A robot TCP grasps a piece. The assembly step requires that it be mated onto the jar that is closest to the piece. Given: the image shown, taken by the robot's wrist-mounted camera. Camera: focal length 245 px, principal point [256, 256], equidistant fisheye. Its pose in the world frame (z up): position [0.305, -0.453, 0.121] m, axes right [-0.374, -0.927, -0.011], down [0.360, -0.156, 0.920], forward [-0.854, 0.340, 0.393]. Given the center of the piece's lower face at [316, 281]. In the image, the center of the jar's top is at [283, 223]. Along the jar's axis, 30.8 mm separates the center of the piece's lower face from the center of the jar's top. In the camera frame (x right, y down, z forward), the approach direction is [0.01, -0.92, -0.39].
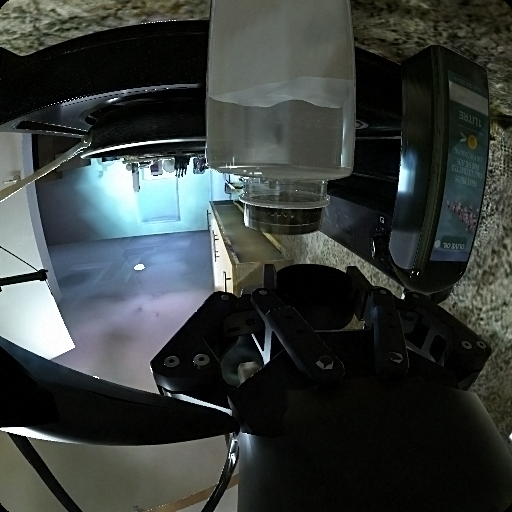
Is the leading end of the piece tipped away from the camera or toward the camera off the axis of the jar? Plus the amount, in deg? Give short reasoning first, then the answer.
Leading end at [316, 281]
10 mm back along its center line: [314, 295]
If it were straight, that would be at [314, 295]
The difference has a component of 0.1 px toward the camera
At about 0.83 px/mm, that's 0.1 / 0.83 = 0.1 mm
Its back end leans asin(0.1 / 10) = 1° that way, so its leading end points away from the camera
Final answer: Away, 1°
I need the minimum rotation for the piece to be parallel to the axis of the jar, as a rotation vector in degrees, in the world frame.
[0, -1, 0]
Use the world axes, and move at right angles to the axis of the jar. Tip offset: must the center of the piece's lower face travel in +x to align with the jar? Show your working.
Move right ≈ -23.8 mm, along [-0.18, -0.98, 0.00]
Move away from the camera ≈ 15.2 mm, along [-0.98, 0.18, 0.00]
x: -23.8 × -0.18 + 15.2 × -0.98 = -10.6 mm
Final answer: No
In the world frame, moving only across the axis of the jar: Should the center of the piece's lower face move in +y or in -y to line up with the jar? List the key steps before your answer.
Move right ≈ -23.8 mm, along [-0.18, -0.98, 0.00]
Move away from the camera ≈ 15.2 mm, along [-0.98, 0.18, 0.00]
y: -23.8 × -0.98 + 15.2 × 0.18 = 26.1 mm
Final answer: +y
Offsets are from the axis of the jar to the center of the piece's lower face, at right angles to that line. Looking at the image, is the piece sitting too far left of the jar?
No
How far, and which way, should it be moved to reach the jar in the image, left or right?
23.8 mm left
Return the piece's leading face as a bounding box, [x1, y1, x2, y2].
[272, 263, 360, 306]
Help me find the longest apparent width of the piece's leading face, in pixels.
88 px
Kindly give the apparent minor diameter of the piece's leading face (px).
42 px
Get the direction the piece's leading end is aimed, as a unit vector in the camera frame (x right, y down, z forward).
[0.02, -0.92, -0.38]
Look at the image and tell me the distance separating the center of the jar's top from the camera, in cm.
15.5 cm
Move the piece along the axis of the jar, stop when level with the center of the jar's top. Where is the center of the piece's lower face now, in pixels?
[322, 233]
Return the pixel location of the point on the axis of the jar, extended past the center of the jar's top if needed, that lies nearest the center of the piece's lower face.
[280, 267]
